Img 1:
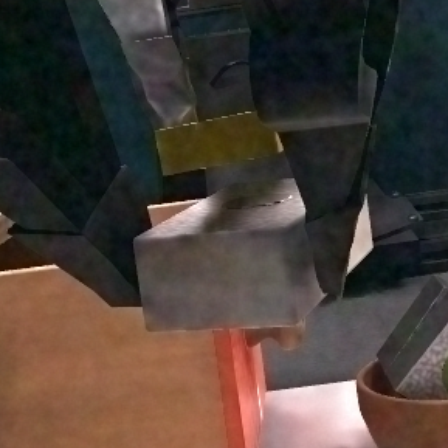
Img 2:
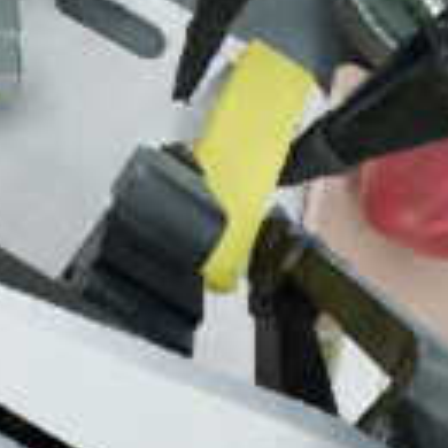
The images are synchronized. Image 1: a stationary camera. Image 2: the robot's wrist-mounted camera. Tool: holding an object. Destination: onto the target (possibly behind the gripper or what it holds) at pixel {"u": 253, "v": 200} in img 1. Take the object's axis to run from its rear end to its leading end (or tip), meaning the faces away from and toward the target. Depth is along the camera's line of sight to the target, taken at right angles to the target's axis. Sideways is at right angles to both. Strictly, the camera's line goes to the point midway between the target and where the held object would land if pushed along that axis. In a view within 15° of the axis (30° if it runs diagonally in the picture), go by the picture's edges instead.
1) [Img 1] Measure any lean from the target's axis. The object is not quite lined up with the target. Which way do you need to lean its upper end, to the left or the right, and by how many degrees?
To the right, 3°
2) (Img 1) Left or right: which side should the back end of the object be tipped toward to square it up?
Right
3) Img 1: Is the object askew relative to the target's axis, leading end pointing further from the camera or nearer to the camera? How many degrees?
nearer, 5°
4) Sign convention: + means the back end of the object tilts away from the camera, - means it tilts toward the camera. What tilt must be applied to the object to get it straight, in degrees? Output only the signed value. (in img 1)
-5
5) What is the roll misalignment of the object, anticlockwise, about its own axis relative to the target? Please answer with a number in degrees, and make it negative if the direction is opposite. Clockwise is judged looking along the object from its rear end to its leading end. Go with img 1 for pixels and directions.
13
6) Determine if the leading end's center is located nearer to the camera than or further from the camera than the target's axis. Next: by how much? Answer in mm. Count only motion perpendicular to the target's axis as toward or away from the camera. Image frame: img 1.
further, 3.4 mm
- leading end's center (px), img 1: [242, 156]
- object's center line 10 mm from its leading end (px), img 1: [233, 115]
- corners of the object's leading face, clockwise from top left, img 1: [162, 178], [213, 157], [303, 140], [279, 155]
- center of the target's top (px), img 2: [217, 160]
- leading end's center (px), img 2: [231, 160]
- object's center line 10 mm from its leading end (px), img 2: [246, 152]
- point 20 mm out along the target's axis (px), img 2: [243, 137]
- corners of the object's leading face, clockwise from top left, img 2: [240, 48], [299, 88], [219, 298], [145, 251]
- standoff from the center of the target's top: 10.3 mm
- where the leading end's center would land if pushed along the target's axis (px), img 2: [218, 171]
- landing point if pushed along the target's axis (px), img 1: [248, 198]
